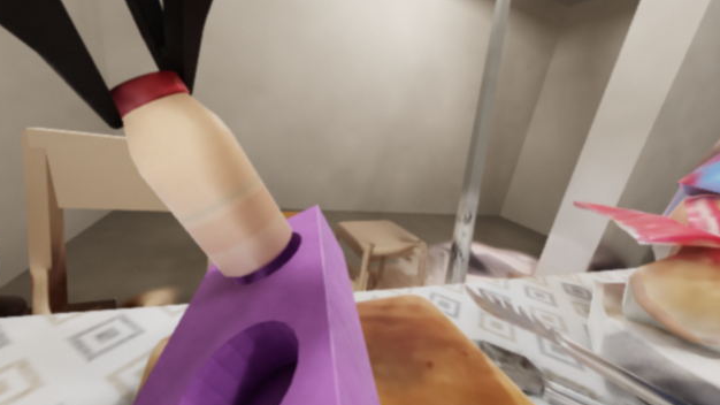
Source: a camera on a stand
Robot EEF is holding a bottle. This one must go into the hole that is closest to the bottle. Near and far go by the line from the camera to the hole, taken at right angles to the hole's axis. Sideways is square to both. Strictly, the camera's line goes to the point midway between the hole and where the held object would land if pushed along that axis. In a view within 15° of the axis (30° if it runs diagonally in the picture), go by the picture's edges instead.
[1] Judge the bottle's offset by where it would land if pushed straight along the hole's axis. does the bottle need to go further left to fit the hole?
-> no

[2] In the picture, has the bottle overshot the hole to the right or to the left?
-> It has overshot to the left.

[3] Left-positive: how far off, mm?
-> 2 mm
